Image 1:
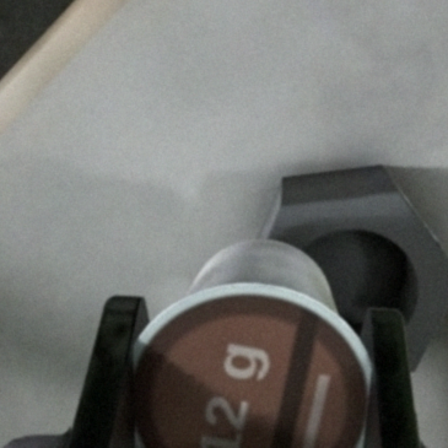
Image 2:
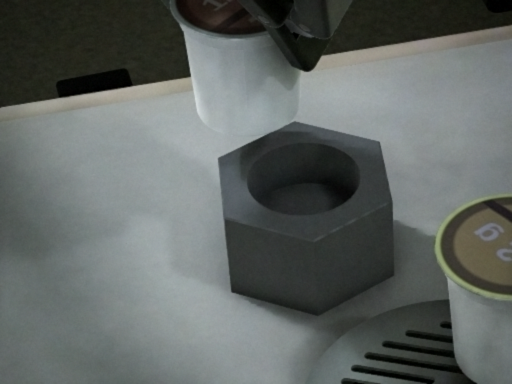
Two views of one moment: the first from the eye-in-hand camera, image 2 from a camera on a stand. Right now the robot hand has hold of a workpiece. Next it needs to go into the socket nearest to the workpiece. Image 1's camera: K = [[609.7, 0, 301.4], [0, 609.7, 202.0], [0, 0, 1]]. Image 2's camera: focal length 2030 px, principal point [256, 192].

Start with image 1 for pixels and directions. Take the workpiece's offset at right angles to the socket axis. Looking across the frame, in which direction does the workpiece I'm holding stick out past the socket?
To the left.
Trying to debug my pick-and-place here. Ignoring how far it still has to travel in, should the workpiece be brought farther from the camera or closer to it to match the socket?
Farther
